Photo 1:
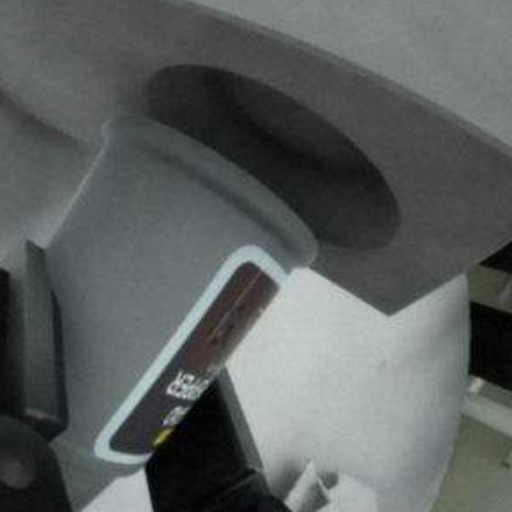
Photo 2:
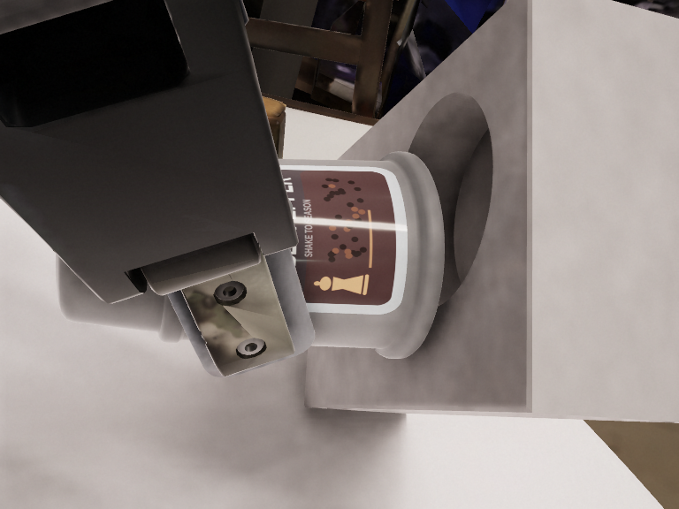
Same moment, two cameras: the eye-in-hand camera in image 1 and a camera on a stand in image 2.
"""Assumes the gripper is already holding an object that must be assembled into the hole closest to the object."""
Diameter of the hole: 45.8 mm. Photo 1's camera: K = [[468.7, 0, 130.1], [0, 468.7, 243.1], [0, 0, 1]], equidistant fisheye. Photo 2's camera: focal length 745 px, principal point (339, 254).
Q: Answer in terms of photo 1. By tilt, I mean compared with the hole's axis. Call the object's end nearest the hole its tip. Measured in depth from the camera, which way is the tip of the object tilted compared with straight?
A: Toward the camera

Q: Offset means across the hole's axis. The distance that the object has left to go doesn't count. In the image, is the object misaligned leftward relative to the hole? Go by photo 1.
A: Yes

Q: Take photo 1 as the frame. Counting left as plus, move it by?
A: -5.9 mm

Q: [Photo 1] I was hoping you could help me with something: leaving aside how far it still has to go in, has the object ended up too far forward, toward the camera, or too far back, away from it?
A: back

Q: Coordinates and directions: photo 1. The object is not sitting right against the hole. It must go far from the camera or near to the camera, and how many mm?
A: Near to the camera, by 12.7 mm.

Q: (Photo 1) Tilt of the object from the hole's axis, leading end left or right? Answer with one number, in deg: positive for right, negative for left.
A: 1
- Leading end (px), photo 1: (214, 184)
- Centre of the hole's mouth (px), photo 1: (266, 168)
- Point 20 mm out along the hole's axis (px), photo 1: (199, 274)
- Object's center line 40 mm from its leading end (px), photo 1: (90, 363)
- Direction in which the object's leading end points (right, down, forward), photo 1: [0.57, -0.82, -0.02]
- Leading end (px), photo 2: (403, 255)
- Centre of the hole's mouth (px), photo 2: (436, 200)
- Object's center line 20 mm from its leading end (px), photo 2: (314, 252)
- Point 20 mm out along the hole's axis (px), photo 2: (347, 186)
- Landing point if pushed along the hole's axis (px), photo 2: (416, 257)
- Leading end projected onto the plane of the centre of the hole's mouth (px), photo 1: (223, 170)

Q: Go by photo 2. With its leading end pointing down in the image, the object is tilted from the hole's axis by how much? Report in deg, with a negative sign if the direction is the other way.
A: -6

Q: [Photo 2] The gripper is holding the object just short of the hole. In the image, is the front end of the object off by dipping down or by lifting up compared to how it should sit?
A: up
